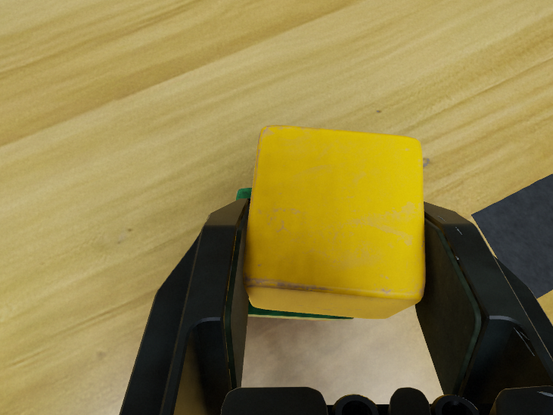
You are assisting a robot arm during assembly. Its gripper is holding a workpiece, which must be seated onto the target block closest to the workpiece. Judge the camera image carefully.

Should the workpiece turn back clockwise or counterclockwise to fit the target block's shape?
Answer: counterclockwise
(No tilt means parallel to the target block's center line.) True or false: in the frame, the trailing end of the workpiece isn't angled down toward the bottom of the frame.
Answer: True
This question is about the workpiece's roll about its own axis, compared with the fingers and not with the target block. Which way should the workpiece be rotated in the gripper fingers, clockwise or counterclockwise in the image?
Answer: Counterclockwise
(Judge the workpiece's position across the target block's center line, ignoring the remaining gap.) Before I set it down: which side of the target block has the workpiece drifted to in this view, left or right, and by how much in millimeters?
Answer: Right, 8.0 millimeters
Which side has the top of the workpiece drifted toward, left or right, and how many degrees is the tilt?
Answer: Left, 3°
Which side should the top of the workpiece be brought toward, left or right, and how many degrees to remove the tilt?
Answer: Right, 3°
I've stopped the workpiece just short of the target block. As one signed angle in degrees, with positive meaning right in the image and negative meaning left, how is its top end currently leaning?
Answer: -3°
